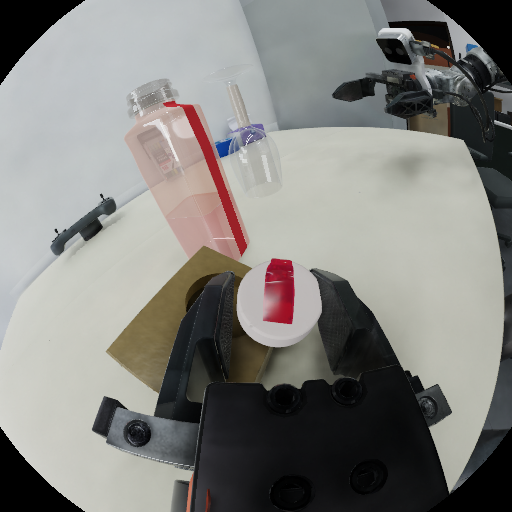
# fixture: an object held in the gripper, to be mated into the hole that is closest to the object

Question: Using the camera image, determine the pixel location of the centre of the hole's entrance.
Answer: [224, 302]
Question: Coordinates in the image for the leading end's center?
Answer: [278, 306]
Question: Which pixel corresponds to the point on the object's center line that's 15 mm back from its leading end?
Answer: [281, 295]
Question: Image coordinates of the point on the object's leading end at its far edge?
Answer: [286, 272]
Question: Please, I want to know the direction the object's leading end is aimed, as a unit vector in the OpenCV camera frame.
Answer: [-0.01, 0.54, 0.84]
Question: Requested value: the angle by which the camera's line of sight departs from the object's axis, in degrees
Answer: 20°
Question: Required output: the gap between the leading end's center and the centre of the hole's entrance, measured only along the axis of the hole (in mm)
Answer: 10 mm
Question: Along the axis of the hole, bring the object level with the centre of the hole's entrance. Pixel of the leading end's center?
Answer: [272, 316]
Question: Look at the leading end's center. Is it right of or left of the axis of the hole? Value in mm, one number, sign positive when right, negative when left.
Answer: +26
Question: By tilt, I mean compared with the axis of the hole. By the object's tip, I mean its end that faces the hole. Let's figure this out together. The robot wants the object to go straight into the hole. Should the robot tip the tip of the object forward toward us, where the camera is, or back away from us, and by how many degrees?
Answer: Forward toward us, 17 degrees.
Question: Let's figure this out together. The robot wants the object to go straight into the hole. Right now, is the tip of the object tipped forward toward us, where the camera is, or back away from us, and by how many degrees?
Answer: Back away from us, 17 degrees.
